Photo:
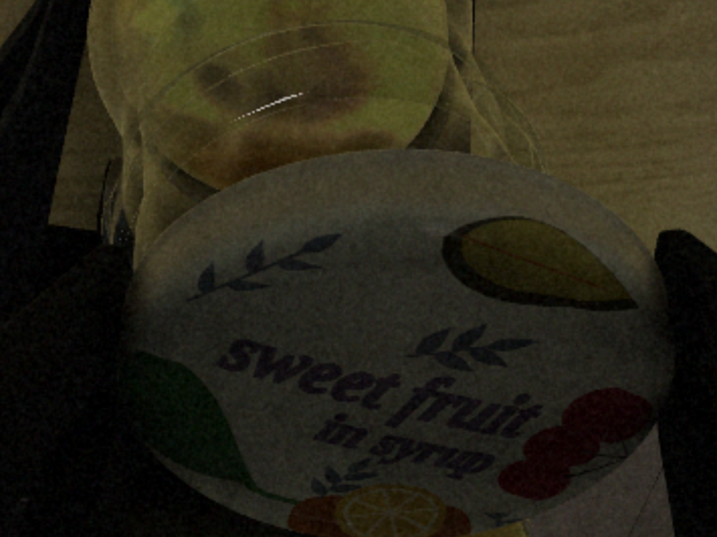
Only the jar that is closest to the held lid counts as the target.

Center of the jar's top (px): (339, 265)
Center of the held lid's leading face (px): (395, 352)
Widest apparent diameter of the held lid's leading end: 544 px
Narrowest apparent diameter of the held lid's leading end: 347 px
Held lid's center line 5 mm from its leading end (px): (395, 388)
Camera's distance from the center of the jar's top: 12.6 cm
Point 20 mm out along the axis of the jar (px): (372, 395)
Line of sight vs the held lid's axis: 50.5°
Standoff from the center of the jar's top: 15.0 mm
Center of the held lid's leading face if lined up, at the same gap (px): (363, 360)
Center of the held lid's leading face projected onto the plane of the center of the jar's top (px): (368, 259)
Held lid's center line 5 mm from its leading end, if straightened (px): (405, 387)
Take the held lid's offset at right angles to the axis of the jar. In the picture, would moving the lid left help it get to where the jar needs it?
Yes
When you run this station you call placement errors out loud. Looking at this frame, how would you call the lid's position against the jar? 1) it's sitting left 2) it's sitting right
2
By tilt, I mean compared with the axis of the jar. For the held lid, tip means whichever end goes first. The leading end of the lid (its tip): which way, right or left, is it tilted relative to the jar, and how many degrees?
Right, 11.6°
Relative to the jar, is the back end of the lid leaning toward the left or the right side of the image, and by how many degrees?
Toward the left side, 11.6 degrees
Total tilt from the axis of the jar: 11.9°
